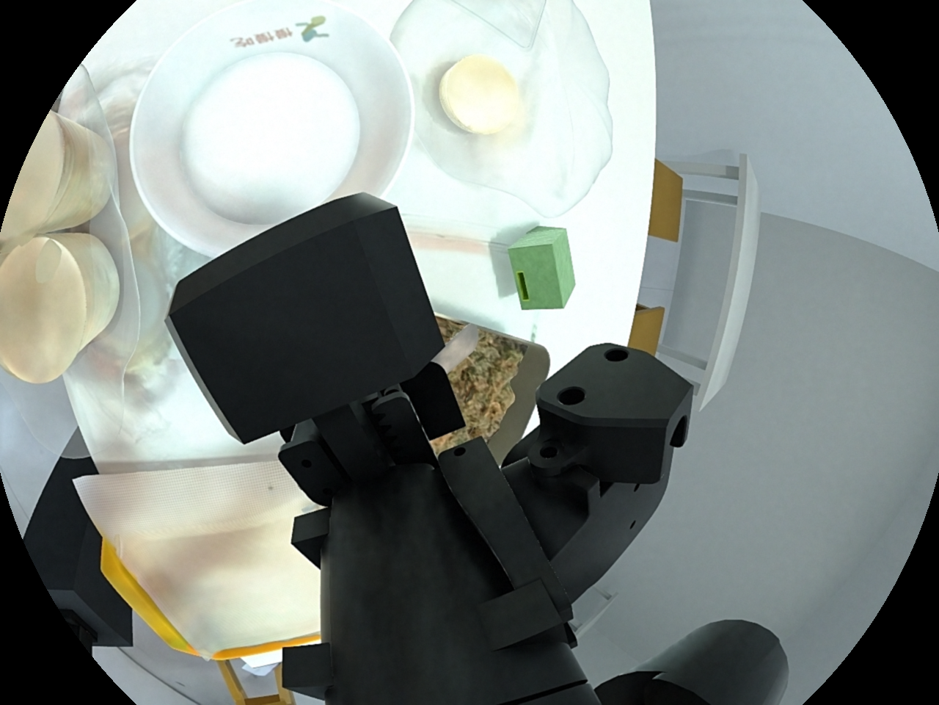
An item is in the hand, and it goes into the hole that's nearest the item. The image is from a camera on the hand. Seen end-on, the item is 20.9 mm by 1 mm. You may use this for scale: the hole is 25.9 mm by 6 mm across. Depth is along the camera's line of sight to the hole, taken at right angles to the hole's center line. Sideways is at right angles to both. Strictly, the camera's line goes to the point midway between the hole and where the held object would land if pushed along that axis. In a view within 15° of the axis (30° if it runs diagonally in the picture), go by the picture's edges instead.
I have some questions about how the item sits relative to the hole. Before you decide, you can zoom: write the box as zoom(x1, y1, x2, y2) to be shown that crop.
zoom(430, 270, 580, 420)
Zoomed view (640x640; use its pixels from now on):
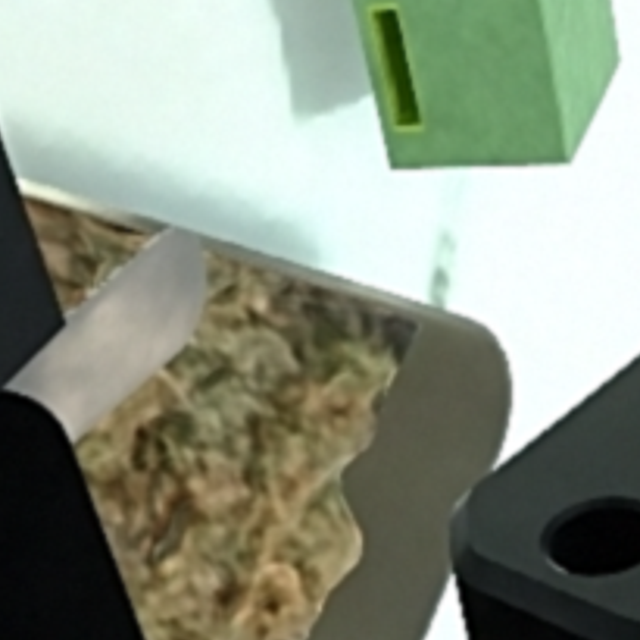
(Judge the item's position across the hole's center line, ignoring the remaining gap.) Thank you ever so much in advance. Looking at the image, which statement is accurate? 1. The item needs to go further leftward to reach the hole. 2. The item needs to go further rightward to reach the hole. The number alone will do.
2
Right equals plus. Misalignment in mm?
-3.8 mm
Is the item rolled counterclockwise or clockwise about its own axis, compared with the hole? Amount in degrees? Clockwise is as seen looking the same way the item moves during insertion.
clockwise, 7°
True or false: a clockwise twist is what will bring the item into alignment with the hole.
False
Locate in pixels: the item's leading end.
(204, 263)
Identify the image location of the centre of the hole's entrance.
(395, 68)
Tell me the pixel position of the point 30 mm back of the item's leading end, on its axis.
(95, 357)
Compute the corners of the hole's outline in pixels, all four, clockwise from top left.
(369, 11), (396, 9), (421, 124), (395, 125)
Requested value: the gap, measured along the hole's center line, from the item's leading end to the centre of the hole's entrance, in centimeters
8.51 cm
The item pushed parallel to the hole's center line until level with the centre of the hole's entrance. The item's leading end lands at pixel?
(378, 60)
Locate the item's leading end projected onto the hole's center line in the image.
(225, 274)
